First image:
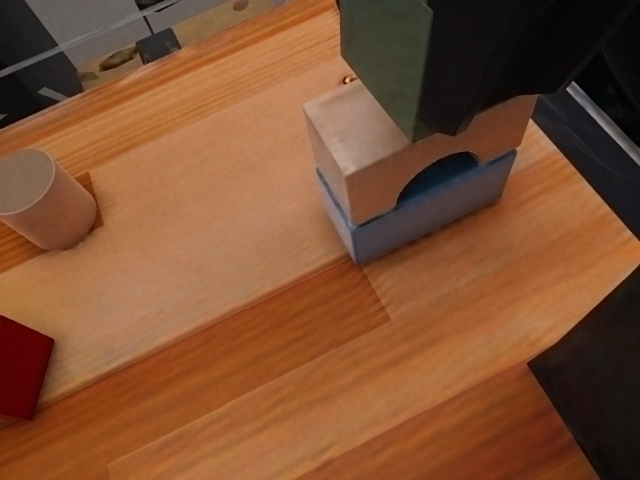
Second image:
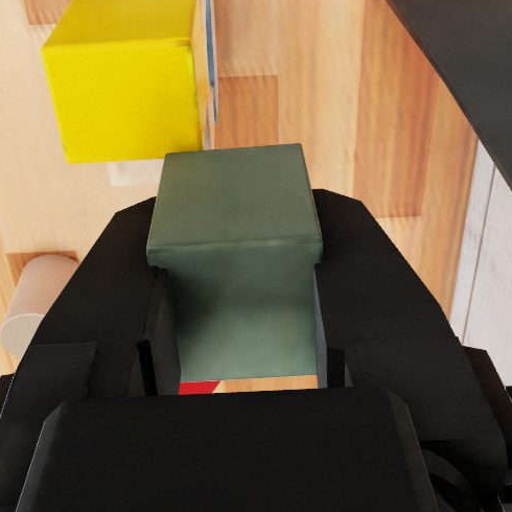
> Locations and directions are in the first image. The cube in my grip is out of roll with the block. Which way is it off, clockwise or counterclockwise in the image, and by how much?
Counterclockwise, by 2.4°.
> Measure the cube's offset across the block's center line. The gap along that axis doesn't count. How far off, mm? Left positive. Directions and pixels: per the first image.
-15 mm
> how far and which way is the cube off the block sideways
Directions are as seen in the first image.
15 mm right
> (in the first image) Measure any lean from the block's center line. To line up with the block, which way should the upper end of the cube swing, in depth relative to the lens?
Toward the lens
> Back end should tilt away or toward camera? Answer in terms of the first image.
toward
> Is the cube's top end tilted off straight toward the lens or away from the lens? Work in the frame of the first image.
Away from the lens, 3.3 degrees.
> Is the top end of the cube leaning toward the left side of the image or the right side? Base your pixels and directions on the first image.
Right side
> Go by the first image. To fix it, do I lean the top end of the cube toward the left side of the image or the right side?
Left side
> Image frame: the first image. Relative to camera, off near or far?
Near
